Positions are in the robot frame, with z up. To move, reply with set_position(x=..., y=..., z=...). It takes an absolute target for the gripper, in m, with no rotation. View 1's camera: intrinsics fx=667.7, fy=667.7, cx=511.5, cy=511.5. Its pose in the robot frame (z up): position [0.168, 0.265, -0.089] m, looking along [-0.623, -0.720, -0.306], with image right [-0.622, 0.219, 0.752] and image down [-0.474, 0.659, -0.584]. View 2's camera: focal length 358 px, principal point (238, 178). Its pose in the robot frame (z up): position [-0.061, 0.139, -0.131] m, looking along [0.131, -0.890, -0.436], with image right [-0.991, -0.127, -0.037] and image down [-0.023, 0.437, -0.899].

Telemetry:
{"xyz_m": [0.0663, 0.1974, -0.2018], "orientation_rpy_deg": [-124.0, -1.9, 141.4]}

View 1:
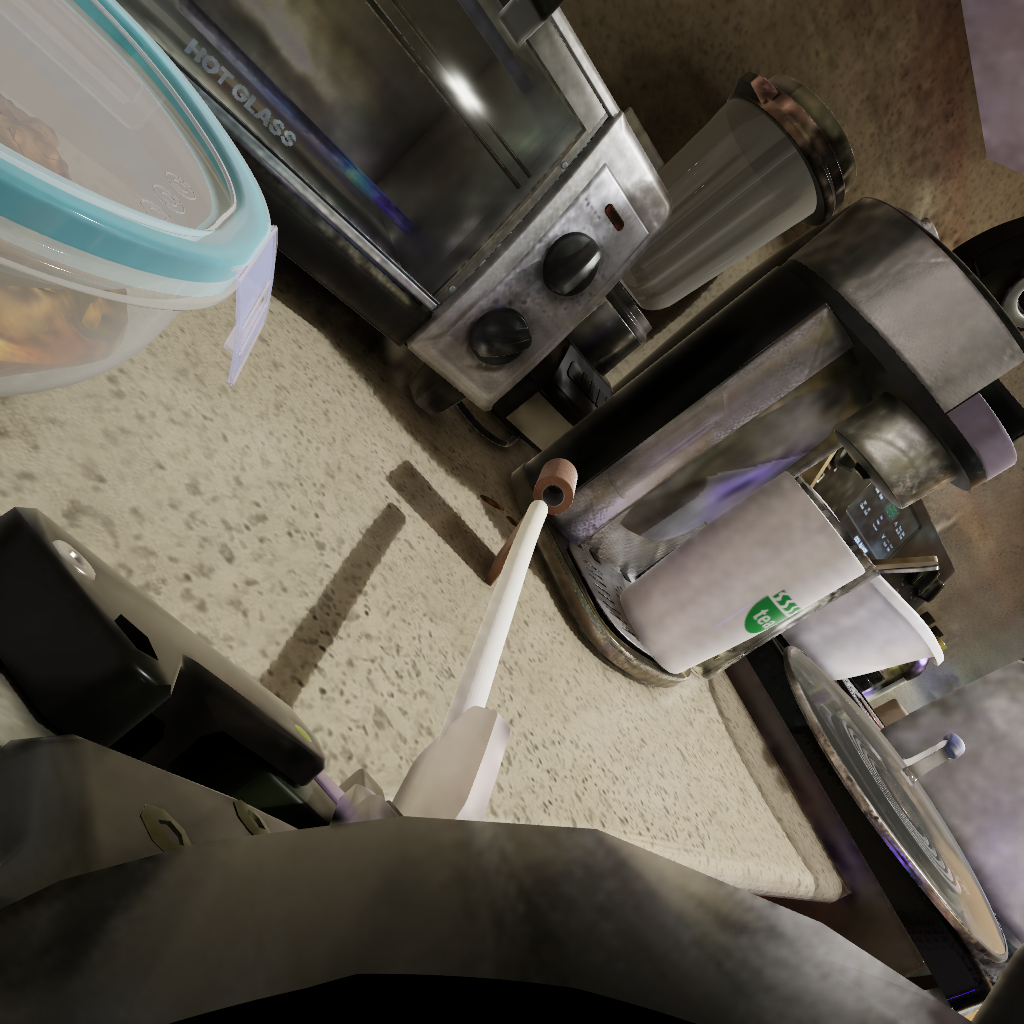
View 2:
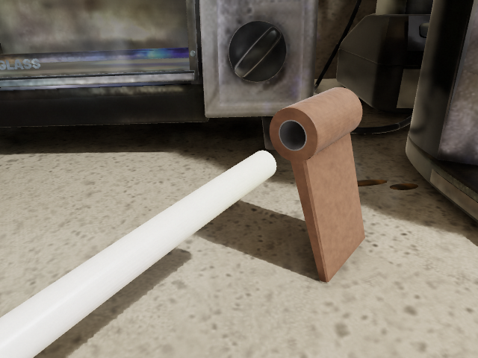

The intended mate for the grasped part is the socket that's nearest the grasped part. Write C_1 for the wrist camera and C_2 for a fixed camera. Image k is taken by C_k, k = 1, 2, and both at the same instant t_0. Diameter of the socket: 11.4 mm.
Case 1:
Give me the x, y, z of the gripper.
[0.0663, 0.1974, -0.2018]

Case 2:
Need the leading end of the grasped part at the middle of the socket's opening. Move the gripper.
set_position(x=0.0575, y=0.1866, z=-0.1955)
